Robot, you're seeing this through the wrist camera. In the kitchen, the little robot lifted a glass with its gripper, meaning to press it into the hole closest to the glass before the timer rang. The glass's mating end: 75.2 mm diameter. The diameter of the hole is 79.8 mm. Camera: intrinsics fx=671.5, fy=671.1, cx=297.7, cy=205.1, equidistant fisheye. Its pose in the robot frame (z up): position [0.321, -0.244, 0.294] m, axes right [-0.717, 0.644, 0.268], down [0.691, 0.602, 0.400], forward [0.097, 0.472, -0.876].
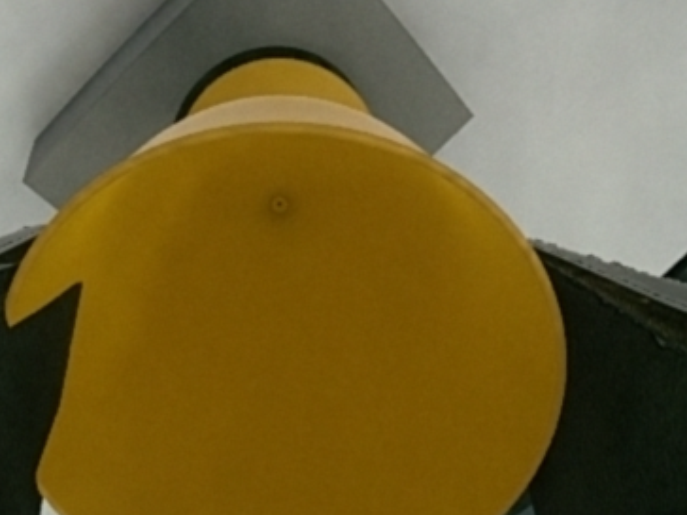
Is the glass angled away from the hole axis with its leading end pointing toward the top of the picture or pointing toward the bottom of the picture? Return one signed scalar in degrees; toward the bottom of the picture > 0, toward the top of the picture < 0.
8.2
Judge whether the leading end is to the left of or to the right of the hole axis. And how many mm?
0.9 mm left
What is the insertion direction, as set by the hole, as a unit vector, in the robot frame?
[0.00, 0.00, -1.00]
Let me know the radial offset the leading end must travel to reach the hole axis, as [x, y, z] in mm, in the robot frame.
[-0.6, 0.7, 0.0]
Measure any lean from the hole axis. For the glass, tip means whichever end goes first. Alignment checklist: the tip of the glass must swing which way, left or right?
left
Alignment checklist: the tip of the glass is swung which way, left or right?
right
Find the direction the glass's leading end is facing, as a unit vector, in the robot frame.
[-0.08, 0.26, -0.96]
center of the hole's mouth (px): (272, 146)
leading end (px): (279, 160)
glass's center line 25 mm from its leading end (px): (279, 176)
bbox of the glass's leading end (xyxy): [178, 58, 380, 255]
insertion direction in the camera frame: [-0.27, -0.40, 0.88]
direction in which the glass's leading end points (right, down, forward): [-0.03, -0.28, 0.96]
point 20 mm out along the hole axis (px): (285, 164)
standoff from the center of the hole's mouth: 15.2 mm
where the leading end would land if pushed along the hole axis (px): (269, 146)
